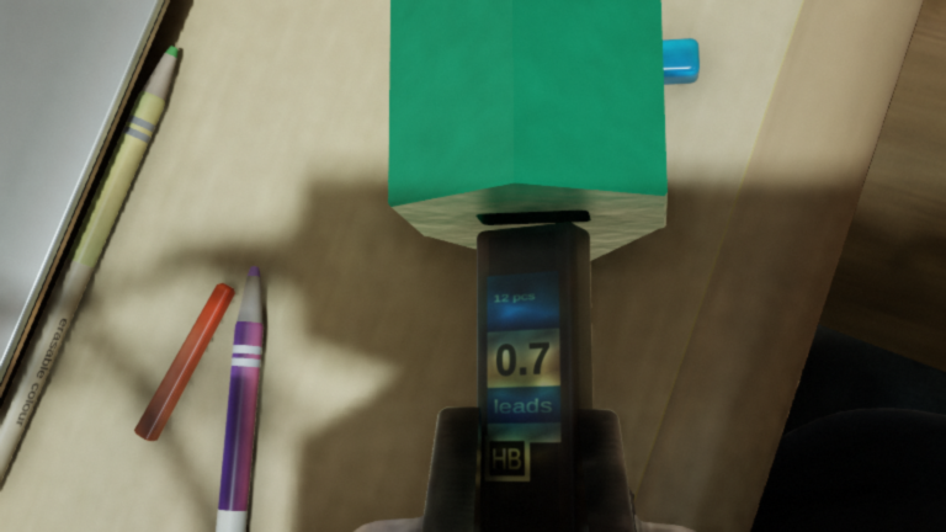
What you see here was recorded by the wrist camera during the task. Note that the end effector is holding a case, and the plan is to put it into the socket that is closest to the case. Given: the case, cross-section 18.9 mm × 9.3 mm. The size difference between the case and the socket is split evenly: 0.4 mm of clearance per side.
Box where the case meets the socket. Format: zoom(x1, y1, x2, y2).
zoom(250, 62, 720, 532)
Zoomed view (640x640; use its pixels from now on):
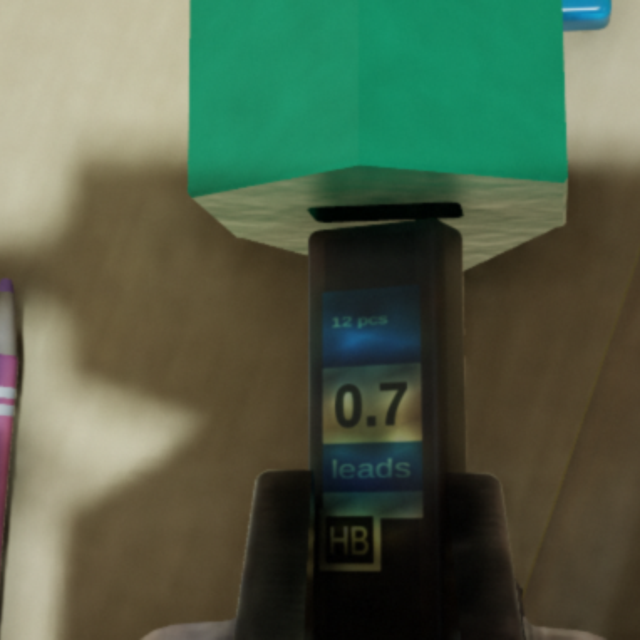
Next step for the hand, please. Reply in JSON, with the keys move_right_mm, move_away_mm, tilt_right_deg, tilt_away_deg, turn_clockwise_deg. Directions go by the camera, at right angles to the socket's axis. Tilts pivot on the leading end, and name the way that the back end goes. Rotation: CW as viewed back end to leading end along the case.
{"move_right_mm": 0.2, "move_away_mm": 0.1, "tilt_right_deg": 0, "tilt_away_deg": 1, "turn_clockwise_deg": 17}
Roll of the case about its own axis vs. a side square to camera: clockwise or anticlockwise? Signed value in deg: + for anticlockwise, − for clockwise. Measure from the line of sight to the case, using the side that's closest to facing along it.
23
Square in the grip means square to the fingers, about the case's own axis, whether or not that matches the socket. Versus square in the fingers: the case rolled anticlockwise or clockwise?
Anticlockwise
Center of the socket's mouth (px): (386, 212)
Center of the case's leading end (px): (384, 229)
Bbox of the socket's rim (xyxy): [305, 201, 464, 223]
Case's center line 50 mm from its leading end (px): (388, 623)
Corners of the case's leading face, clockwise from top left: (304, 229), (439, 215), (465, 229), (334, 242)
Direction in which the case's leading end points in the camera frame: [0.00, -0.98, 0.18]
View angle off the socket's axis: 78 degrees
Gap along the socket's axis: 2 mm
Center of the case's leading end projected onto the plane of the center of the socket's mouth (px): (384, 212)
